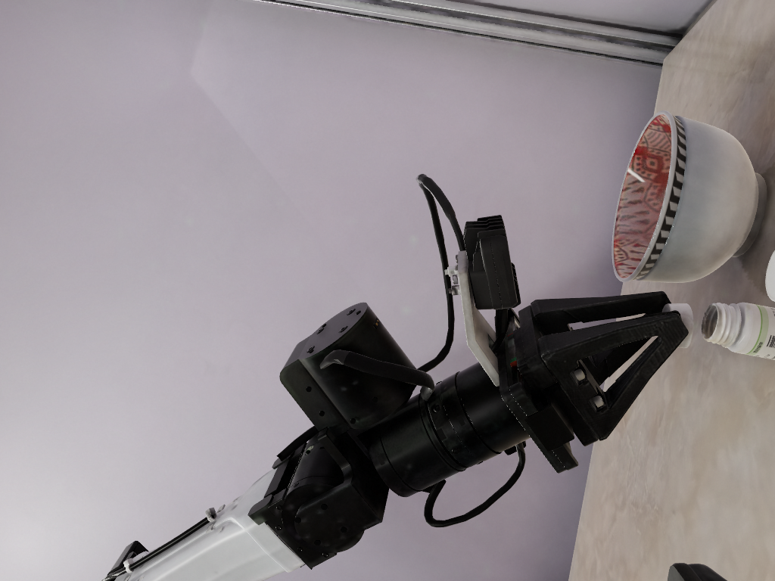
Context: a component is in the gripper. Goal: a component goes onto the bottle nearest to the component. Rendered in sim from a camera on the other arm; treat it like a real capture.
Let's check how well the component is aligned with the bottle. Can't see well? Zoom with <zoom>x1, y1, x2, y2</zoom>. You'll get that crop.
<zoom>650, 280, 750, 380</zoom>
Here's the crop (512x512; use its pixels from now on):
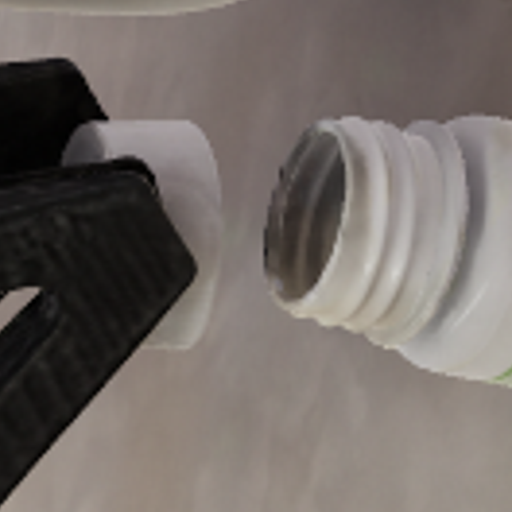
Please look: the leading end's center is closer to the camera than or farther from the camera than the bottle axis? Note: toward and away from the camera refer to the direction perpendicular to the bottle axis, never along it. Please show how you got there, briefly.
Leading end at x=185, y=235, bottle at x=304, y=215
Gap along the axis ≈ 9.4 mm
Pushed straight on, it lands at x=268, y=251
Its miss has a component of 28.4 px farther from the camera
Scale that way ≈ 3.53 px/mm
Offset = 28.4 / 3.53 = 8.0 mm
=> farther
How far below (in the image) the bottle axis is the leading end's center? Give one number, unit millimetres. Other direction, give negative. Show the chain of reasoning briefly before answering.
Leading end at x=185, y=235, bottle at x=304, y=215
Gap along the axis ≈ 9.4 mm
Pushed straight on, it lands at x=268, y=251
Its miss has a component of 41.6 px down in the image
Scale that way ≈ 8.87 px/mm
Offset = 41.6 / 8.87 = 4.7 mm
=> +4.7
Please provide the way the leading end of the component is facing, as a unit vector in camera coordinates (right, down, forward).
[0.99, 0.03, -0.12]
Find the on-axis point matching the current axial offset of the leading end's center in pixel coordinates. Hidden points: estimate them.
x=220, y=199
